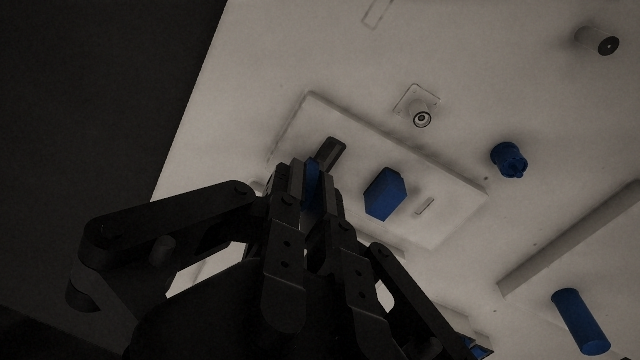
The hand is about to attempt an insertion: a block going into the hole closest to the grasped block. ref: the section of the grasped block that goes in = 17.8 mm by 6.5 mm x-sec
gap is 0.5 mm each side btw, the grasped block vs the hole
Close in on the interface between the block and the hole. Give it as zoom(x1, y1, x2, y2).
zoom(260, 120, 360, 220)
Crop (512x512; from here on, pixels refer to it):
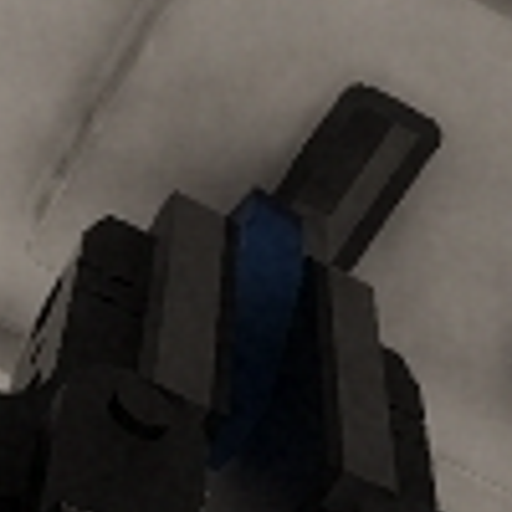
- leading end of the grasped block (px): (228, 257)
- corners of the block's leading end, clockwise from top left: (255, 184), (305, 218), (202, 326), (153, 295)
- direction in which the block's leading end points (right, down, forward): [0.03, -0.58, 0.81]
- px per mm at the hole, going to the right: 9.6
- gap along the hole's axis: 4.3 mm
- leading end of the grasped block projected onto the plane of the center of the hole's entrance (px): (231, 235)

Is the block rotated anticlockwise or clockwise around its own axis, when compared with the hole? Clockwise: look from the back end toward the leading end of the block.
clockwise

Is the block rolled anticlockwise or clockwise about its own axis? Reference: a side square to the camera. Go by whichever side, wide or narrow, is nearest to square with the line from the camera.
clockwise

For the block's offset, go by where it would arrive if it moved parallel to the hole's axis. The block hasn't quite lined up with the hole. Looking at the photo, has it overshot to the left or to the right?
It has overshot to the left.

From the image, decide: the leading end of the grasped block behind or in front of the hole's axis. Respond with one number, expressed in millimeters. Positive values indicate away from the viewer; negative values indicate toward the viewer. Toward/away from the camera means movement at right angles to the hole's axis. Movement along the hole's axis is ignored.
7.1

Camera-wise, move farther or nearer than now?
Nearer
